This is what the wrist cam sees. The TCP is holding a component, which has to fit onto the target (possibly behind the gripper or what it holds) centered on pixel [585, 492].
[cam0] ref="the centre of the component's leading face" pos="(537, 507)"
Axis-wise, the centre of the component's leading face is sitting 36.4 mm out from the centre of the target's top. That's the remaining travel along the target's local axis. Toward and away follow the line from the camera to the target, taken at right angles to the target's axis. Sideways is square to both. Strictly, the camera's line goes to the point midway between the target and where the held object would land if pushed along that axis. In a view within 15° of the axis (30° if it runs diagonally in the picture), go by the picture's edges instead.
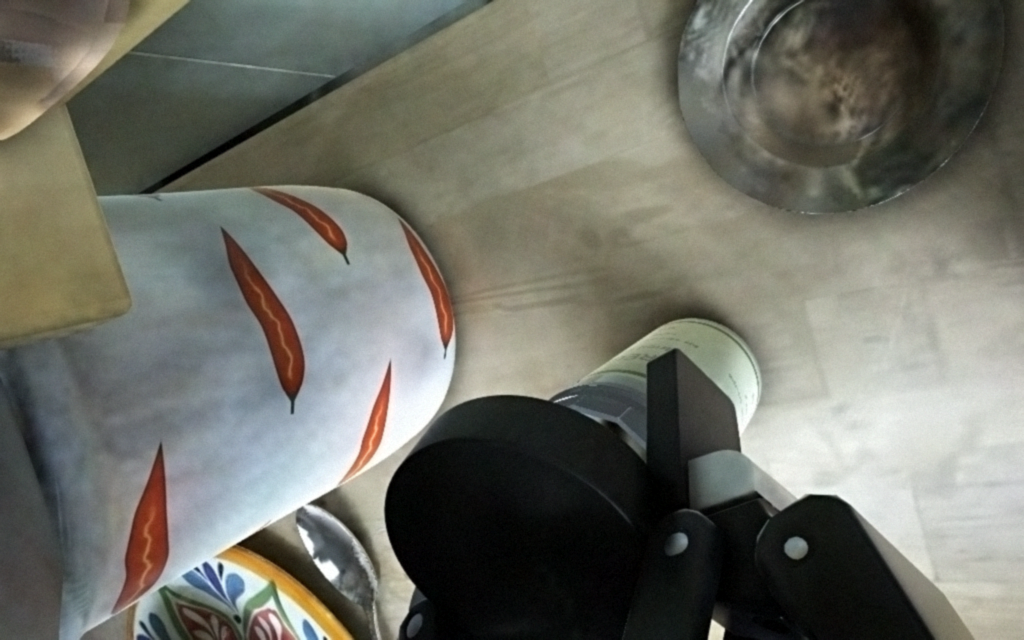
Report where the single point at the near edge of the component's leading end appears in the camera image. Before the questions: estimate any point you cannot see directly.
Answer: (616, 432)

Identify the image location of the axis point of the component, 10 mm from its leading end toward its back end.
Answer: (518, 545)

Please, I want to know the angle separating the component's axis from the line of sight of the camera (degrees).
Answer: 47

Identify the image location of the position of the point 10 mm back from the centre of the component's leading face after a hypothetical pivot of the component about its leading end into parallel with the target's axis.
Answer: (510, 532)

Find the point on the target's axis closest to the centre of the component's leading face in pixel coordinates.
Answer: (510, 569)

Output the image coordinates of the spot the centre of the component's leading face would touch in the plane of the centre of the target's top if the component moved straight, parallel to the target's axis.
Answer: (609, 438)

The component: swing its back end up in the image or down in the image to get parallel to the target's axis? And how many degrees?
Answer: 15° up

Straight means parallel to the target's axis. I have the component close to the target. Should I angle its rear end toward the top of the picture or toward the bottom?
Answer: Top

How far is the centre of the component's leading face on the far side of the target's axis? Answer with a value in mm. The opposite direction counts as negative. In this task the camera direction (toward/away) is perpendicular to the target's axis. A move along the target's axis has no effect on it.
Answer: -15.6

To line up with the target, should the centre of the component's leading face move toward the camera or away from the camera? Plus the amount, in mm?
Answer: 15.6 mm away

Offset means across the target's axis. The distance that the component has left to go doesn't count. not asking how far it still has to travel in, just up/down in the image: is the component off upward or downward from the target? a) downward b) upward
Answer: b
